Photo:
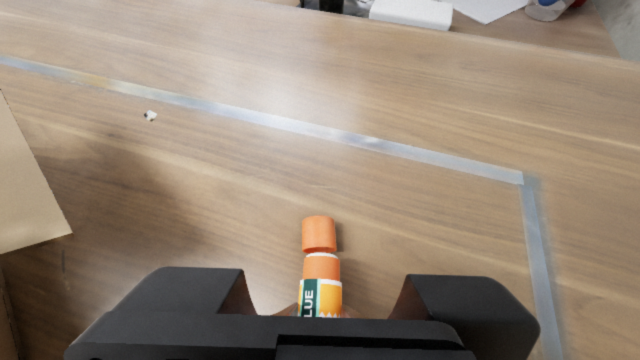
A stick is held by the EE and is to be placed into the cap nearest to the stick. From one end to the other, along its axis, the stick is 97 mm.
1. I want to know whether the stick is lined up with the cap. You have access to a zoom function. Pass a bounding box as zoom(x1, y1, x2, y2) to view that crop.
zoom(270, 210, 380, 320)
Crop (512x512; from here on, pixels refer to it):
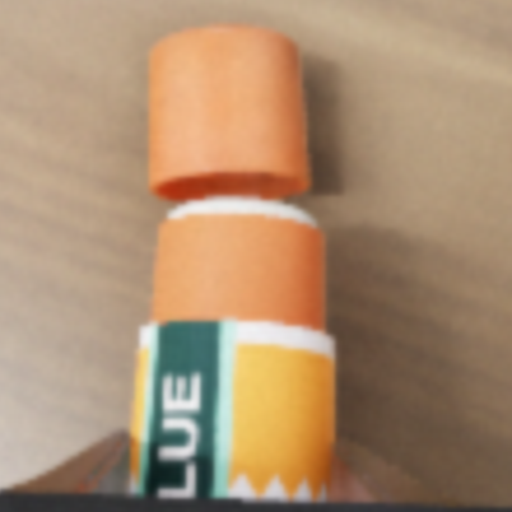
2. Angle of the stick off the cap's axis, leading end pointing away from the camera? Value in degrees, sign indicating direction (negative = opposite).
5
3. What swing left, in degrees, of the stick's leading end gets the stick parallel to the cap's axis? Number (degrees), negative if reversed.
5
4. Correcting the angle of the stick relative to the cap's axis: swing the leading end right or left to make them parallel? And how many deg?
left, 5°
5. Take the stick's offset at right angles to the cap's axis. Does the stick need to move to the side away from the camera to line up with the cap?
Yes
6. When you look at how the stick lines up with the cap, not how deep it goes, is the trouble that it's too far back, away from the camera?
No
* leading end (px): [241, 217]
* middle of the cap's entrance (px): [229, 188]
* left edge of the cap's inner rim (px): [155, 191]
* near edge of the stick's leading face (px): [242, 196]
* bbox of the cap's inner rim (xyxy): [156, 173, 303, 202]
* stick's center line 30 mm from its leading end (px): [232, 443]
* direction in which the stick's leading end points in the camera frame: [0.05, -0.83, 0.55]
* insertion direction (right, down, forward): [-0.03, -0.88, 0.48]
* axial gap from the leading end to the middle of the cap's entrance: 7.6 mm
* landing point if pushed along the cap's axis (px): [239, 166]
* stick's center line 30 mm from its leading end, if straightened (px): [250, 444]
